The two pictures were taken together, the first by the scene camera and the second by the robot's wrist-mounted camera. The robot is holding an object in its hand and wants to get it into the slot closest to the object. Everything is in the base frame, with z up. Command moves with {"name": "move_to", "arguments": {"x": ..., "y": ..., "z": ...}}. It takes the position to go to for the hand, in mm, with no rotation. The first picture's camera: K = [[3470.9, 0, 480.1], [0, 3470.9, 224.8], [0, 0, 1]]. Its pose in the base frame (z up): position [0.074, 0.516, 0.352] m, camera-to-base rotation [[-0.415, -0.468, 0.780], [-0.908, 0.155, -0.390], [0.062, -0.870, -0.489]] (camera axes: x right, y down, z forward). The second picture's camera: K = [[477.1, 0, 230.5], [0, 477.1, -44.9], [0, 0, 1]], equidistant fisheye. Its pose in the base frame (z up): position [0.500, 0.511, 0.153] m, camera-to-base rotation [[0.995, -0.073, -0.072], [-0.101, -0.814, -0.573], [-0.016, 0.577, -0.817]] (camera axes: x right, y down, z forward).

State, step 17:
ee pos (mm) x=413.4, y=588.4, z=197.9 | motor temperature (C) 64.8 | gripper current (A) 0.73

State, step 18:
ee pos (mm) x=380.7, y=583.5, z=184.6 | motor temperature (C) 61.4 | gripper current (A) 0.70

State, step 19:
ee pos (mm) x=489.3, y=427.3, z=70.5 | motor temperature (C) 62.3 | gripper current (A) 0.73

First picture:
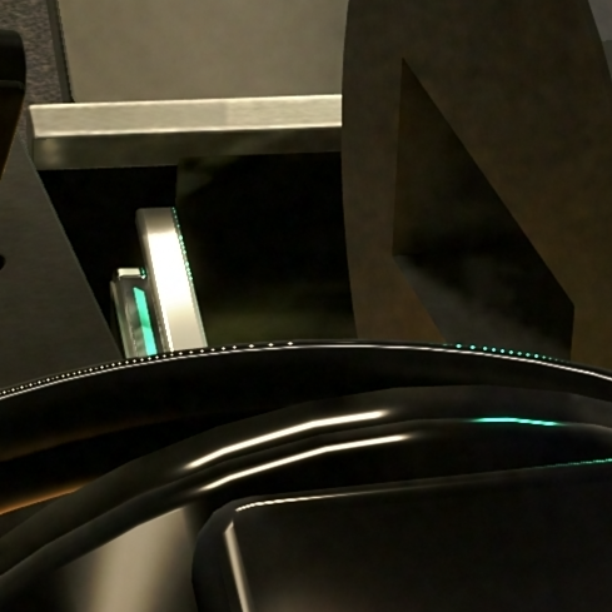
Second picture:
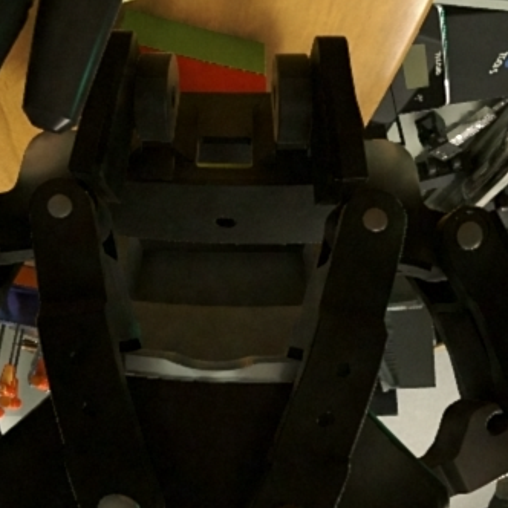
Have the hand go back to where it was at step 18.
{"name": "move_to", "arguments": {"x": 380.7, "y": 583.5, "z": 184.6}}

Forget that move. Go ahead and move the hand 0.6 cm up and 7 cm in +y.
{"name": "move_to", "arguments": {"x": 489.3, "y": 497.3, "z": 76.5}}

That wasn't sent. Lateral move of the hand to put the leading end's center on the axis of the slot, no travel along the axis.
{"name": "move_to", "arguments": {"x": 486.1, "y": 427.6, "z": 75.3}}
